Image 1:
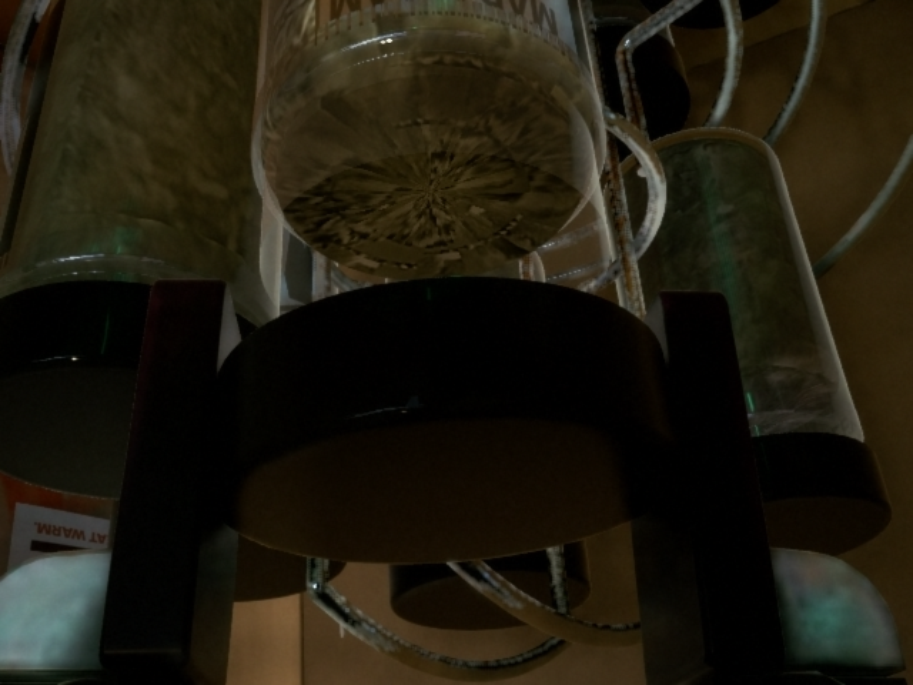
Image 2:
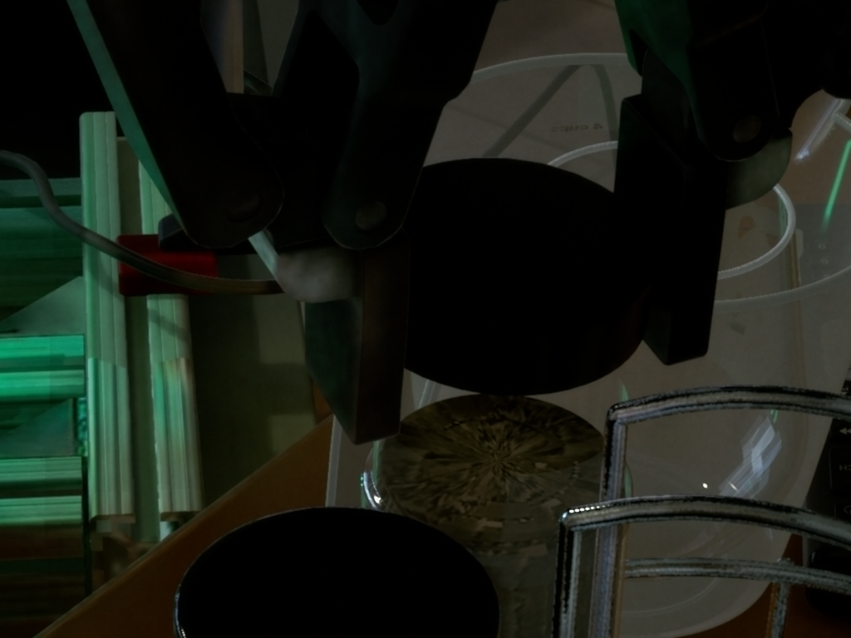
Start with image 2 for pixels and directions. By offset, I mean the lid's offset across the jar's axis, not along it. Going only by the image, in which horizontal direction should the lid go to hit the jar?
Rightward
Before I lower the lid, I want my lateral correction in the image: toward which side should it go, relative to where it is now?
The right.
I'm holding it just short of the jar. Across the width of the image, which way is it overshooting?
To the left.
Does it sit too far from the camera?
Yes.
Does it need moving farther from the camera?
No.
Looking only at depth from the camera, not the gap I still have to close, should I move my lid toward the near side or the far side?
Toward the near side.
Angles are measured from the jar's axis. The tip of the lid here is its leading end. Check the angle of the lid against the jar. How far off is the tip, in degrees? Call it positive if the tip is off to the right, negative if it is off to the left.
-3°
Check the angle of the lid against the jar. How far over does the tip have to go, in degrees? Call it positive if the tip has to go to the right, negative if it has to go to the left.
+3°
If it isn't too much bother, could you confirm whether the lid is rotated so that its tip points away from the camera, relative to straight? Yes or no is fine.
Yes
